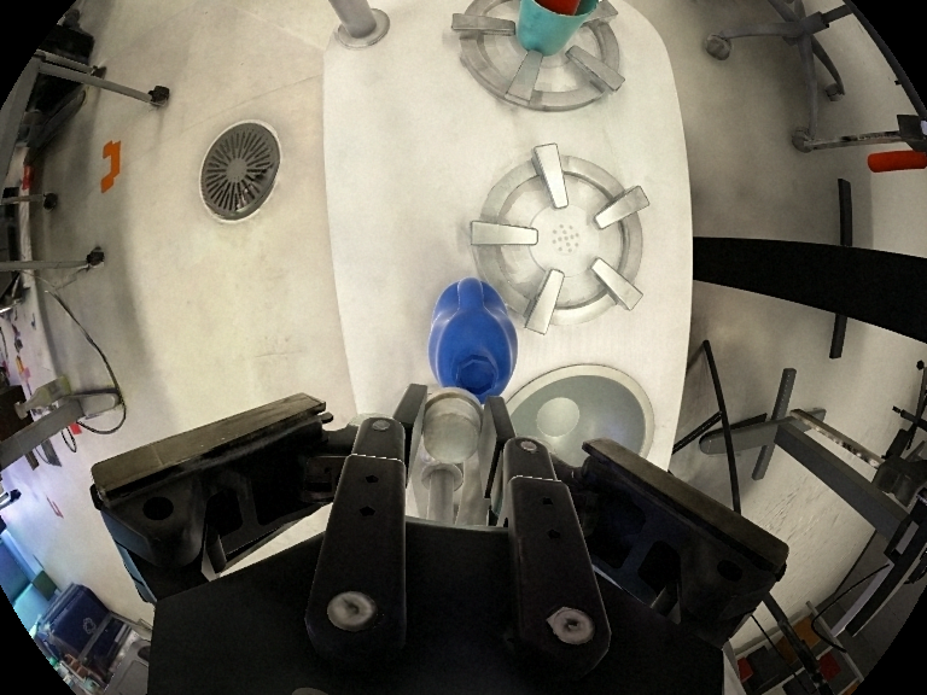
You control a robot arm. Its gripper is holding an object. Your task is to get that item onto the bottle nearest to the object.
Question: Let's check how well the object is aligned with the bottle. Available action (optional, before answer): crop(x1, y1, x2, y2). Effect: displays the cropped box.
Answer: crop(370, 330, 540, 500)
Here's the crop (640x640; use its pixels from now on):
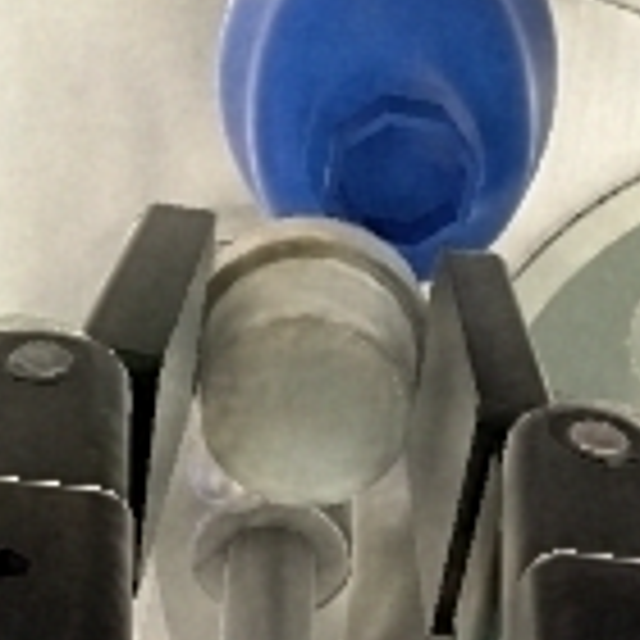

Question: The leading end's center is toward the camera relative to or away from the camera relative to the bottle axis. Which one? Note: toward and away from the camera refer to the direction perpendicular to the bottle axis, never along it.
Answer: away

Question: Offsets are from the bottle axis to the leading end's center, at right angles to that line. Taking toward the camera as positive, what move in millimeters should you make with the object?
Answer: 3.3 mm

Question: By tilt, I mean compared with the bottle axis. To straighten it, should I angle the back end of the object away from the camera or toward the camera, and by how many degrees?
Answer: Away from the camera, 8.0 degrees
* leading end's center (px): (309, 327)
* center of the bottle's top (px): (402, 186)
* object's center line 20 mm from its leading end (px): (304, 399)
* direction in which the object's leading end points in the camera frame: [-0.01, -0.14, 0.99]
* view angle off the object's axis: 19.3°
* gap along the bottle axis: 31.3 mm
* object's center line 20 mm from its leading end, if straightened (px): (306, 426)
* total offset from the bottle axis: 11.7 mm
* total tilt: 8.0°
